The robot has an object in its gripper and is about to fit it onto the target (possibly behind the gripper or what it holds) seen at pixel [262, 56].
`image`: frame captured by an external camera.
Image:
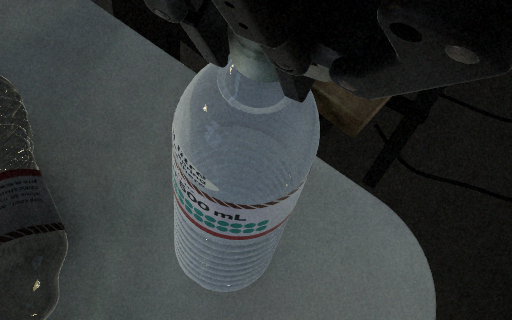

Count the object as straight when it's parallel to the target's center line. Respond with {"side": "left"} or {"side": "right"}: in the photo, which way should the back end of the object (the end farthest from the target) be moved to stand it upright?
{"side": "right"}
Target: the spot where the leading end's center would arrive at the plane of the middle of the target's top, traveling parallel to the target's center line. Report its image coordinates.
(267, 55)
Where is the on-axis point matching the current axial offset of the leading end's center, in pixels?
(263, 50)
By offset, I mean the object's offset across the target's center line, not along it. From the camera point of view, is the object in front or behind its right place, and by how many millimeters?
Behind, 1 mm
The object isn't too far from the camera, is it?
Yes, it is.
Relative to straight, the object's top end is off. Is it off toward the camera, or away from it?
toward
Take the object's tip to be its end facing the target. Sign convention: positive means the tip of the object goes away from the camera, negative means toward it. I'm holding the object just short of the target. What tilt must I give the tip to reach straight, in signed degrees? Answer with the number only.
-6
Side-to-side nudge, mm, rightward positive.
-2 mm
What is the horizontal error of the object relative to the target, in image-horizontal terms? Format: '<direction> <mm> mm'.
right 2 mm
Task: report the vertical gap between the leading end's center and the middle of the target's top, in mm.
3
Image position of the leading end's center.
(268, 49)
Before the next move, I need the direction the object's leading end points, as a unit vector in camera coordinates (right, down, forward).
[0.02, 0.42, 0.91]
